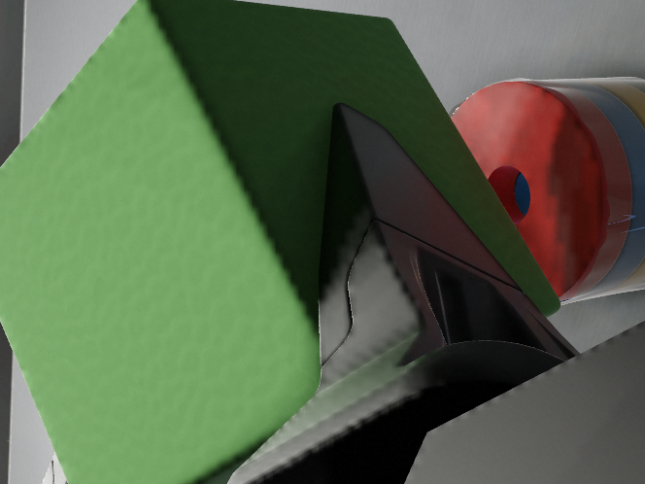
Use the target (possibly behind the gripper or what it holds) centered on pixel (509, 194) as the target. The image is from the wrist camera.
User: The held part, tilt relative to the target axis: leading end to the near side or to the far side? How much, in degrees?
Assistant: Far side, 17°

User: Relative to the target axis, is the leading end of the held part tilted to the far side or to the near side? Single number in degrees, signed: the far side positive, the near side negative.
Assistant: 17

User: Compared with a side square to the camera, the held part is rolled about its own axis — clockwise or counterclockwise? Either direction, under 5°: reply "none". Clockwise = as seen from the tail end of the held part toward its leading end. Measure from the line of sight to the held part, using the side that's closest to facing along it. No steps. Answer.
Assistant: Counterclockwise

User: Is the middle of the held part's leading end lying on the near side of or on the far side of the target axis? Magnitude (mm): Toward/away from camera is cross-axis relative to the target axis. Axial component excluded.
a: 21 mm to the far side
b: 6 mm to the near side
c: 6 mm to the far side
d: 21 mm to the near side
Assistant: a

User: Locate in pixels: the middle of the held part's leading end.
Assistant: [356, 241]

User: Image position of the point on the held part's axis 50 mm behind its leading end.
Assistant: [168, 278]

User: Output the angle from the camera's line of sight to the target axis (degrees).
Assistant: 44°

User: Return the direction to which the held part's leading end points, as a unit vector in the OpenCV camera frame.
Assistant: [0.66, -0.11, 0.74]

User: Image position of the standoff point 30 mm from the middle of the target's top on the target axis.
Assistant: [383, 209]

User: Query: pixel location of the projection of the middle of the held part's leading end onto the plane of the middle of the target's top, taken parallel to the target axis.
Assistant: [436, 229]

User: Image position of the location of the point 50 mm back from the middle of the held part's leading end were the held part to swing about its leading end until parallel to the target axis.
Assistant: [116, 274]
